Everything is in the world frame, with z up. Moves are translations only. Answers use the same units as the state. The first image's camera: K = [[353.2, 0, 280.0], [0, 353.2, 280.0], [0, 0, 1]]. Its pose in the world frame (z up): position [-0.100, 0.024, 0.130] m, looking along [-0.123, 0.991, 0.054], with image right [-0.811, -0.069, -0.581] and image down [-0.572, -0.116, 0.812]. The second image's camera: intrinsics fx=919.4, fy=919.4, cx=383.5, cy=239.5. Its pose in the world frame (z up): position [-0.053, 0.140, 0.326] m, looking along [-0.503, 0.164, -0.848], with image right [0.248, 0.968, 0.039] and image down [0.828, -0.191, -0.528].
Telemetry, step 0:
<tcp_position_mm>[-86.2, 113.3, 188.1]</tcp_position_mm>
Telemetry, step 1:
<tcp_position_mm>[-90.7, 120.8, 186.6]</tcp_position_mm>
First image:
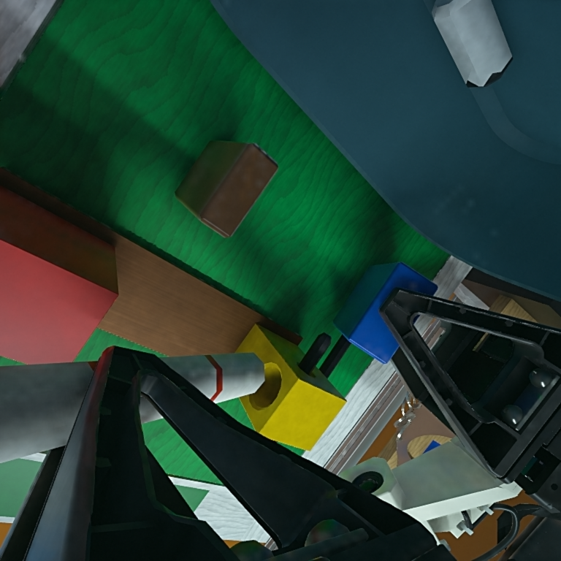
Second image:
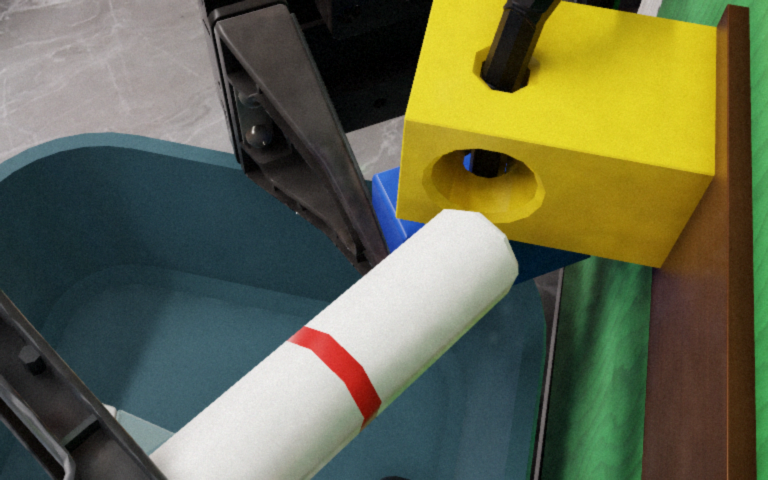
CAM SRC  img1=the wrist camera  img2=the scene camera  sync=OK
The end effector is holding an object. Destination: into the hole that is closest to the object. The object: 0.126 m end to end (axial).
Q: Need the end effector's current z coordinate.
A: 186.6 mm

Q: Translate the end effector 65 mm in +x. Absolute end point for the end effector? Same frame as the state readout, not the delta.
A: [-25.7, 120.8, 186.6]
